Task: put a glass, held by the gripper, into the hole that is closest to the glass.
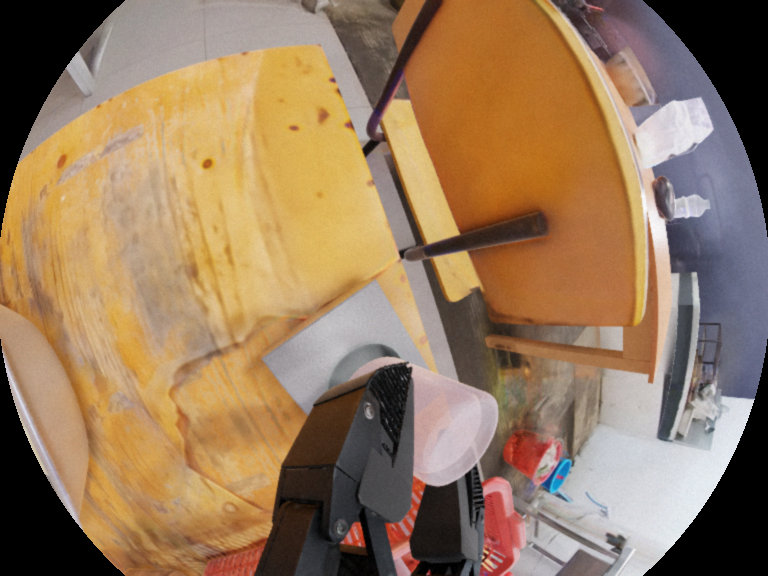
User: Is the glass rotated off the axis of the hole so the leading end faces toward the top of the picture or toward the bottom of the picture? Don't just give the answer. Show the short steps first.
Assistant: Leading end at (378, 395)
50 mm back along its center line: (417, 417)
If it were straight, that would be at (412, 421)
The difference has a component of 3.5 px toward the top of the picture
At about 1.44 px/mm, that's 3.5 / 1.44 = 2.4 mm
Its rear end leans asin(2.4 / 50) = 3° that way, so its leading end points toward the bottom of the picture
Answer: Down
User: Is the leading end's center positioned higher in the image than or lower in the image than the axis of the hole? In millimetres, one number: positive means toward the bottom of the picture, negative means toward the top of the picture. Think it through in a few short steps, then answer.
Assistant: Leading end at (378, 395), hole at (367, 380)
Gap along the axis ≈ 24.1 mm
Pushed straight in, it lands at (367, 385)
Its miss has a component of 4.7 px toward the bottom of the picture
Scale that way ≈ 1.11 px/mm
Offset = 4.7 / 1.11 = 4.2 mm
Answer: 4.2
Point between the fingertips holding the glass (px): (428, 402)
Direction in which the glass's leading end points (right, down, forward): [-0.47, 0.07, 0.88]
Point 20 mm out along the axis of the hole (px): (376, 388)
